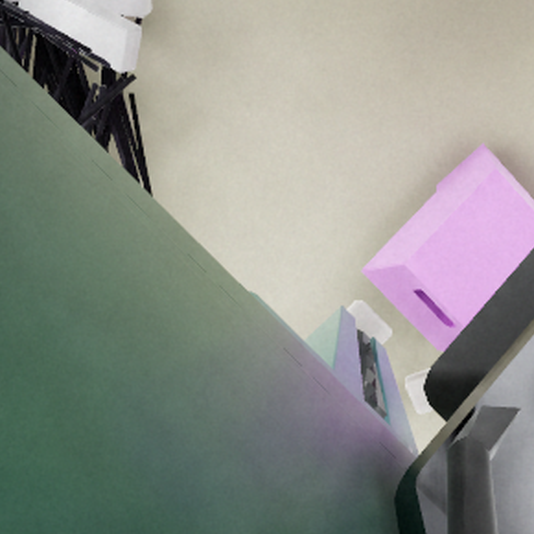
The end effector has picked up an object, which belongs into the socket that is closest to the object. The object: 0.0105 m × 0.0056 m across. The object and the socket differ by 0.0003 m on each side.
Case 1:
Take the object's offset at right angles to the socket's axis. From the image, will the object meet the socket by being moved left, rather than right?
No
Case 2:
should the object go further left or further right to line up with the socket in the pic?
further right
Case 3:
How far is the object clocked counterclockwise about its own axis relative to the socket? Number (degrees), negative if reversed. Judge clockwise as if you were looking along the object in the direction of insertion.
2
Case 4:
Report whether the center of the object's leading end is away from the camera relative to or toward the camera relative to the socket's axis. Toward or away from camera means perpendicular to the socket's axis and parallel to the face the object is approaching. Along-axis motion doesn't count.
Away
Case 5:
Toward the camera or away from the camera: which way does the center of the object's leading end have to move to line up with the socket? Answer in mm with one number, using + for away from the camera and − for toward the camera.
-9.7
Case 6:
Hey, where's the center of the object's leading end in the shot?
[375, 315]
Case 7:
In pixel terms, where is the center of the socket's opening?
[434, 308]
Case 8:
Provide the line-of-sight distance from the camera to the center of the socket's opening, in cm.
15.9 cm
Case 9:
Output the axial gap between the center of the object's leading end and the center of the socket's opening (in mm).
7.7 mm
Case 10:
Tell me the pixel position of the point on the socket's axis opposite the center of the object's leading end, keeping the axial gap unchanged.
[409, 335]
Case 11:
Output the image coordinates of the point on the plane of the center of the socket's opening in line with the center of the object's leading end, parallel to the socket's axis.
[399, 290]
